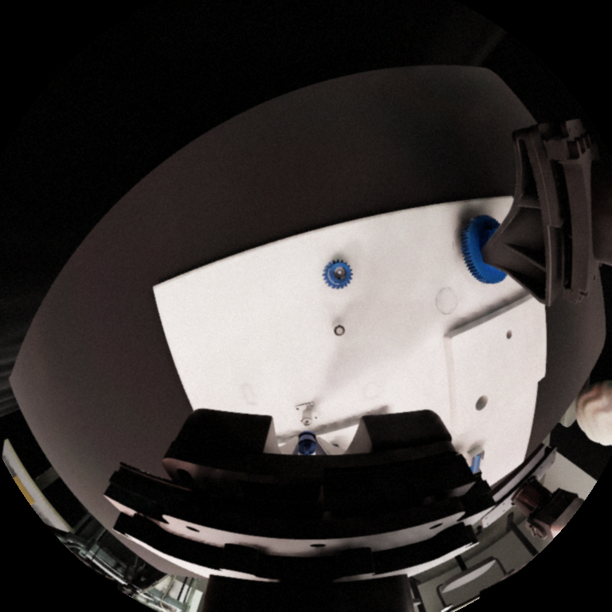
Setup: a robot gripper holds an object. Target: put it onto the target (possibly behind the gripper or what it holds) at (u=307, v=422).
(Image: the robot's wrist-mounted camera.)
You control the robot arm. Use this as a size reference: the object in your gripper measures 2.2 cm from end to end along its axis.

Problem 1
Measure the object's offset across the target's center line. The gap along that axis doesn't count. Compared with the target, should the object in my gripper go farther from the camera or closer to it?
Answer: It should go closer to the camera.
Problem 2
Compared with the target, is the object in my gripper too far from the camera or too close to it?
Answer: It's too far from the camera.
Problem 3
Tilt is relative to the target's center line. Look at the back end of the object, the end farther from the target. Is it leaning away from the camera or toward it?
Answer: Toward it
